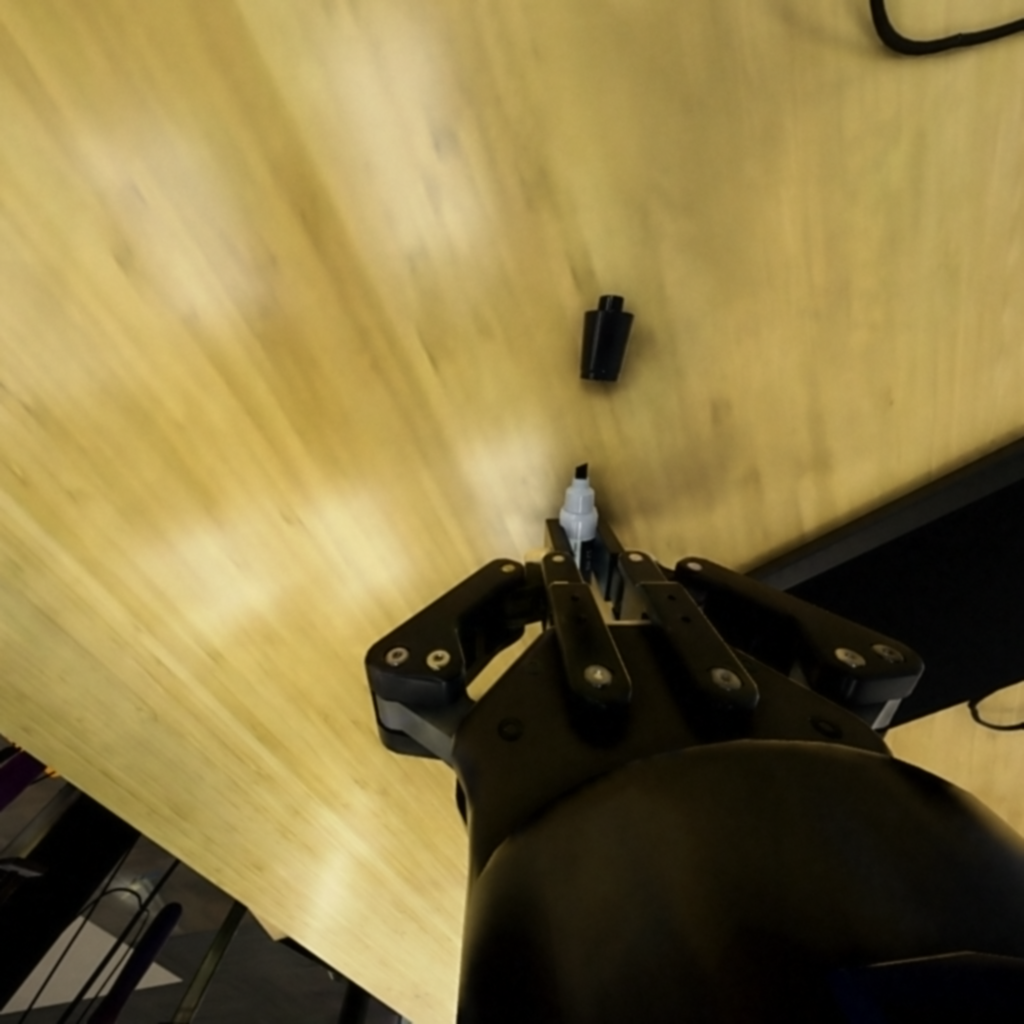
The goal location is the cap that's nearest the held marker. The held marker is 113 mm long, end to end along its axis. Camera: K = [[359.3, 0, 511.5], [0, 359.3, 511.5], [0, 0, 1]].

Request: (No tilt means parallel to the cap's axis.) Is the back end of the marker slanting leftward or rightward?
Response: It slants rightward.

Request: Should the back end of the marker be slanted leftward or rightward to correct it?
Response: It should be slanted leftward.

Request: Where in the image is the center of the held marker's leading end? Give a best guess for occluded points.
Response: [584, 462]

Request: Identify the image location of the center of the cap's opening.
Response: [598, 380]

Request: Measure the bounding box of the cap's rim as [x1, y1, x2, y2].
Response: [581, 378, 615, 381]

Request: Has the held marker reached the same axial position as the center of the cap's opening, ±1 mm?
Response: No

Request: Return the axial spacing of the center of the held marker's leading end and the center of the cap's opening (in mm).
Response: 32.6 mm

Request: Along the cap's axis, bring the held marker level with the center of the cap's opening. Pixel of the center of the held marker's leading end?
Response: [597, 380]
